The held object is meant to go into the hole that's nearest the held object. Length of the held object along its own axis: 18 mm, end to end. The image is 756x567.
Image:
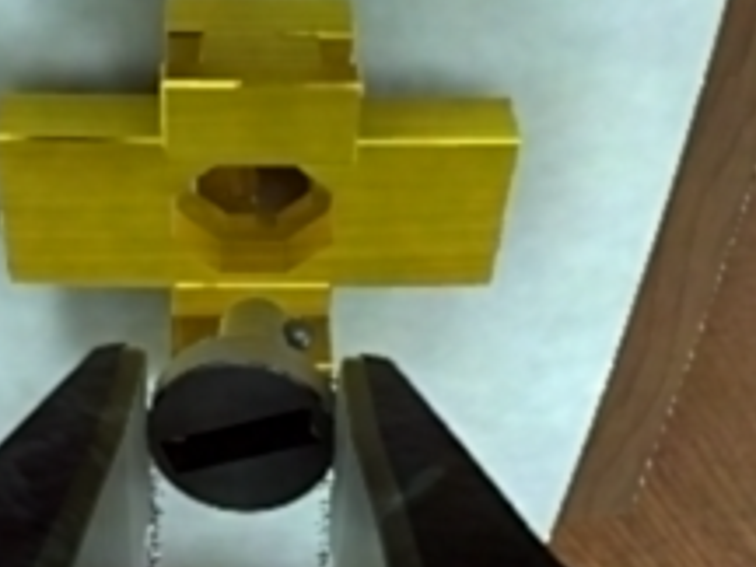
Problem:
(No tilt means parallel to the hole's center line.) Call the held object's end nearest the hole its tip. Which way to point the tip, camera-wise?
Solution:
Toward the camera.
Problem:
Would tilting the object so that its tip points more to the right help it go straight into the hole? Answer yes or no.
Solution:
no
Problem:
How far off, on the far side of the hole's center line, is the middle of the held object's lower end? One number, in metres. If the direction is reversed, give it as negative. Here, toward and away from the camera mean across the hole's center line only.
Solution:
-0.0001
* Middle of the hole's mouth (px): (254, 220)
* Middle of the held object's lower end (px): (257, 318)
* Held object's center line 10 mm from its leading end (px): (248, 381)
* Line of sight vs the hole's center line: 46°
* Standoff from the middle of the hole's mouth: 0.0122 m
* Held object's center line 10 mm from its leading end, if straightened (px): (259, 411)
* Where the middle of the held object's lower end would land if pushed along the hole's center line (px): (254, 219)
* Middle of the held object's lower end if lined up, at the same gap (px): (256, 319)
